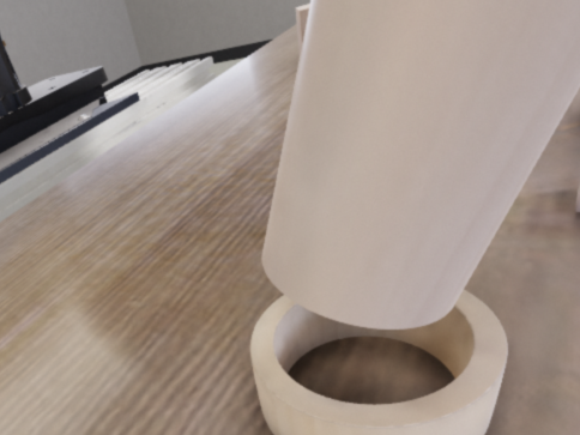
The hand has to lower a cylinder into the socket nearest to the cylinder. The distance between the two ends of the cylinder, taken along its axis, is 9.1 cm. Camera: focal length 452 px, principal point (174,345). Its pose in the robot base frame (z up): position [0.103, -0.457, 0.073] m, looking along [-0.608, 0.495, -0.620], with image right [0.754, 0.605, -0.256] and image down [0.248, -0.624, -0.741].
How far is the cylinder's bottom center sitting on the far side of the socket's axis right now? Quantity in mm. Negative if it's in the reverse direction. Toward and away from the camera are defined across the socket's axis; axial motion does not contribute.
+0.7

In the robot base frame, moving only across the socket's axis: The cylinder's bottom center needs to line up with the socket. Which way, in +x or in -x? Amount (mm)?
+x, 1.9 mm

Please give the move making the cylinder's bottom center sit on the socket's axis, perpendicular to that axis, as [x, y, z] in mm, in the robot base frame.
[1.9, 0.0, 0.0]

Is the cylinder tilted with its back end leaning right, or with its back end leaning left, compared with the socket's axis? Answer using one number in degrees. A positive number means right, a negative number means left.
+17

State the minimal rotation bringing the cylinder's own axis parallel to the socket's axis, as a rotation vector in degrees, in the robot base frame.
[8, -15, 0]

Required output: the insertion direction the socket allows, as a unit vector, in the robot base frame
[0.00, 0.00, -1.00]

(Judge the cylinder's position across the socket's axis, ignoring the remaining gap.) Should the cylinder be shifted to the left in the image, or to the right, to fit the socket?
It should be shifted to the right.
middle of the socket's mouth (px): (366,333)
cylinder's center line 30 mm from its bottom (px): (433,52)
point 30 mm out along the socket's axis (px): (367,168)
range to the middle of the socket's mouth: 8.8 cm
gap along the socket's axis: 13.4 mm
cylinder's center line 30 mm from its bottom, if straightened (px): (353,60)
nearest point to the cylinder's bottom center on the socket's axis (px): (366,270)
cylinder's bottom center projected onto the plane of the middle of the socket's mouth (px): (355,331)
